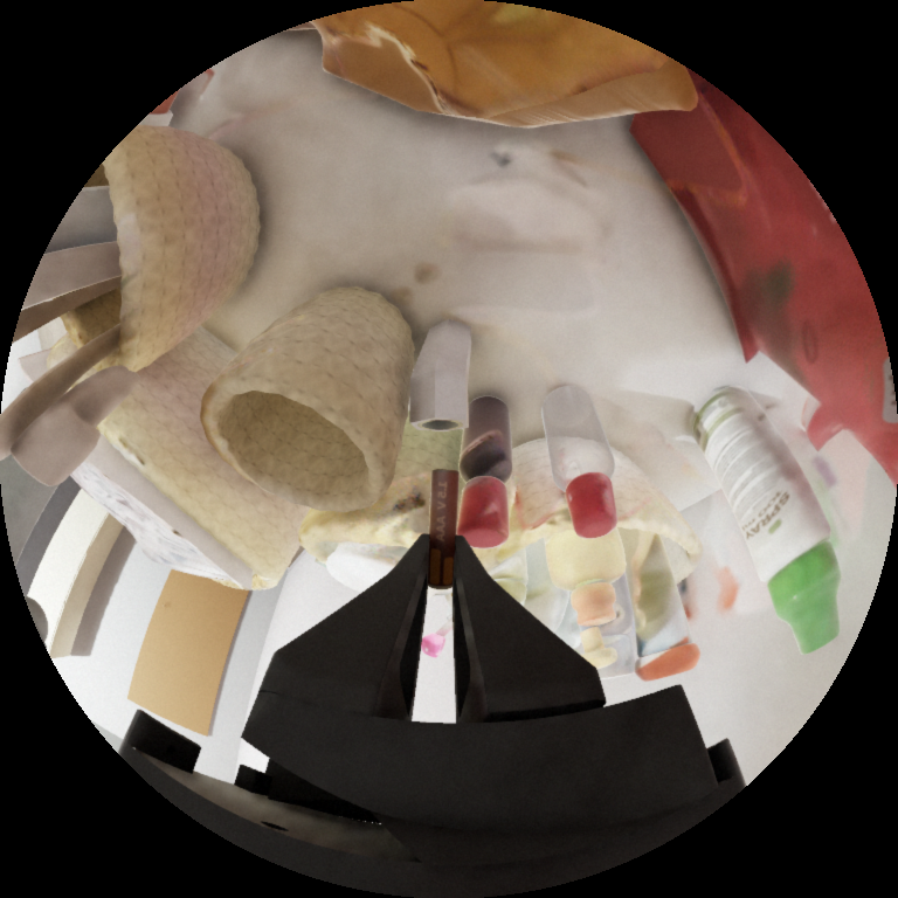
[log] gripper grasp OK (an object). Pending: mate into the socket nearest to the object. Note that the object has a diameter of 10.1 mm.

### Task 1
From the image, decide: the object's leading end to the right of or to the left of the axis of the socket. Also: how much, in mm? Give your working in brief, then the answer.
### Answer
Leading end at (445, 470), socket at (440, 425)
Gap along the axis ≈ 18.4 mm
Pushed straight in, it lands at (444, 421)
Its miss has a component of 4.6 px to the right
Scale that way ≈ 2.59 px/mm
Offset = 4.6 / 2.59 = 1.8 mm
Answer: 1.8 mm right

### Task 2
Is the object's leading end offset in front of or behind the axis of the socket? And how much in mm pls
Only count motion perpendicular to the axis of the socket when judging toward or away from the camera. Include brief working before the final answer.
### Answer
Leading end at (445, 470), socket at (440, 425)
Gap along the axis ≈ 18.4 mm
Pushed straight in, it lands at (444, 421)
Its miss has a component of 4.0 px toward the viewer
Scale that way ≈ 0.6 px/mm
Offset = 4.0 / 0.6 = 6.7 mm
Answer: 6.7 mm in front
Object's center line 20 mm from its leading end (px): (442, 524)
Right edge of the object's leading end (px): (459, 470)
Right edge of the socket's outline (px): (458, 425)
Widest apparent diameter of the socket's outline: 37 px
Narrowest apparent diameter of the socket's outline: 8 px
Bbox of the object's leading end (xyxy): [431, 469, 459, 471]
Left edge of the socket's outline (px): (421, 425)
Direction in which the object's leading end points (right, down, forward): [0.04, -0.99, 0.13]
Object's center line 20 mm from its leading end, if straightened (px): (446, 524)
